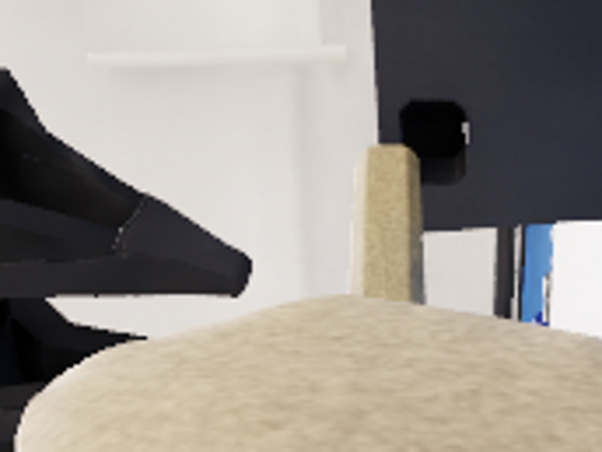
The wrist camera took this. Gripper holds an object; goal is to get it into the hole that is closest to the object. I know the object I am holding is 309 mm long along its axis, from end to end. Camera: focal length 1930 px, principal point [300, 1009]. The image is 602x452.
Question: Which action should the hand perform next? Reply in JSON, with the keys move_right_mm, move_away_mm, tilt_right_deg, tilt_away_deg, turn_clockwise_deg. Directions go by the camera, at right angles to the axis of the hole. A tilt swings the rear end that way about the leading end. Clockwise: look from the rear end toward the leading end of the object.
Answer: {"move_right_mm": 9.2, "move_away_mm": 5.4, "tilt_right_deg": 0, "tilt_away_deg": 16, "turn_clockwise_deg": 0}
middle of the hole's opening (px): [433, 142]
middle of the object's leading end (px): [389, 189]
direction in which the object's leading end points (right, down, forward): [0.03, -0.60, 0.80]
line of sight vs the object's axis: 14°
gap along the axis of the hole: 25.8 mm
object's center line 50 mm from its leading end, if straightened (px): [392, 341]
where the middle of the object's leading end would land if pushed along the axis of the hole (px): [387, 120]
